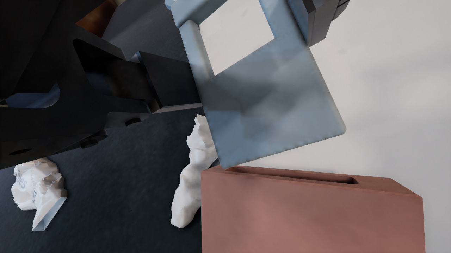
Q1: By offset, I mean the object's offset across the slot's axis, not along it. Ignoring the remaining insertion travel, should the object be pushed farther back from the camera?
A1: Yes.
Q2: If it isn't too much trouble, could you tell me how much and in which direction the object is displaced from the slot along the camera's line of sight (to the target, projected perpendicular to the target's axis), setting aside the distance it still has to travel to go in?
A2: 8.9 mm toward the camera
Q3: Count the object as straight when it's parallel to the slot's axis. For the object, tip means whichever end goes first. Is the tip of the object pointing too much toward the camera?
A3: Yes
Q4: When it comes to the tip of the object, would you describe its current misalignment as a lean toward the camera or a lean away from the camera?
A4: Toward
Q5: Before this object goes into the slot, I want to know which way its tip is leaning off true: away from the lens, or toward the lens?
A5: Toward the lens
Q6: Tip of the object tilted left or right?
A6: Right
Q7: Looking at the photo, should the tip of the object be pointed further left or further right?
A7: It should be pointed further left.
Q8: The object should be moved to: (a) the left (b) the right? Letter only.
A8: b
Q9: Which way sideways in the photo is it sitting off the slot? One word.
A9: left
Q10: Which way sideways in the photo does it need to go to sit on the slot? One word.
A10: right
